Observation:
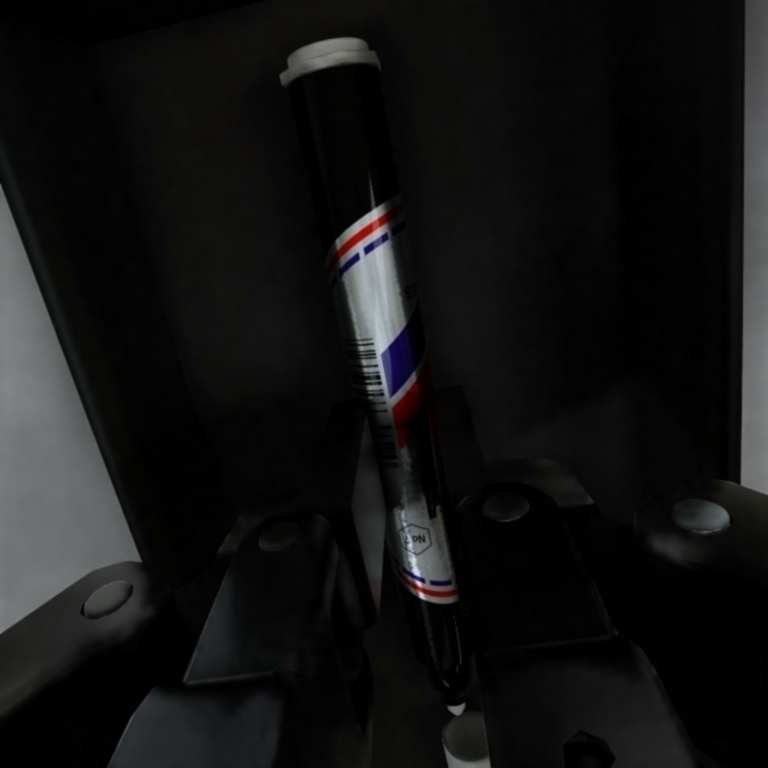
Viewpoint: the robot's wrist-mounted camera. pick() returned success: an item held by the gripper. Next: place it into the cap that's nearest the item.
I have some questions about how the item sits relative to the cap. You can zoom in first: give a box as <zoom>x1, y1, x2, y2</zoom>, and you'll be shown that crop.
<zoom>350, 568, 550, 768</zoom>
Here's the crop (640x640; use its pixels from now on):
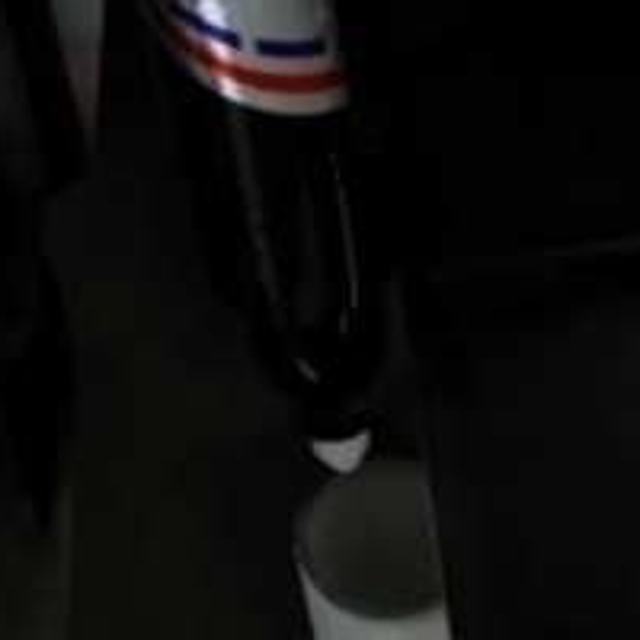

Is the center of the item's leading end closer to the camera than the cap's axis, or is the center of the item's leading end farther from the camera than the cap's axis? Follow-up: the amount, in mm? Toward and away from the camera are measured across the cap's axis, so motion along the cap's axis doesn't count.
0 mm

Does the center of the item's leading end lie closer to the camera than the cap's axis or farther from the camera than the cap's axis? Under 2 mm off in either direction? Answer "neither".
neither

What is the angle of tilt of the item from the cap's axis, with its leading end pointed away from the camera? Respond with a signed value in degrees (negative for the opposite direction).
0.2

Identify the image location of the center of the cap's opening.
(384, 528)

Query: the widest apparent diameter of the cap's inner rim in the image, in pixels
156 px

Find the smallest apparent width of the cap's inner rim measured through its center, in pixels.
145 px

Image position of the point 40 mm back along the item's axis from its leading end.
(255, 12)

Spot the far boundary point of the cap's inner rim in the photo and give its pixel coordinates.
(370, 459)

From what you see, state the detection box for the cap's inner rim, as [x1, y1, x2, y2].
[307, 459, 462, 604]

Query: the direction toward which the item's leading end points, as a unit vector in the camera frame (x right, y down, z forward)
[0.19, 0.93, 0.31]

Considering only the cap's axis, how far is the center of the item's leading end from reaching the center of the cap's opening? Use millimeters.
7 mm

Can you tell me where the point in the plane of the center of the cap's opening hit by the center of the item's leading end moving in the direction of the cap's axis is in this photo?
(359, 536)

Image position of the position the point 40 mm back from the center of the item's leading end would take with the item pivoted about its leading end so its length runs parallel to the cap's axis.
(255, 11)
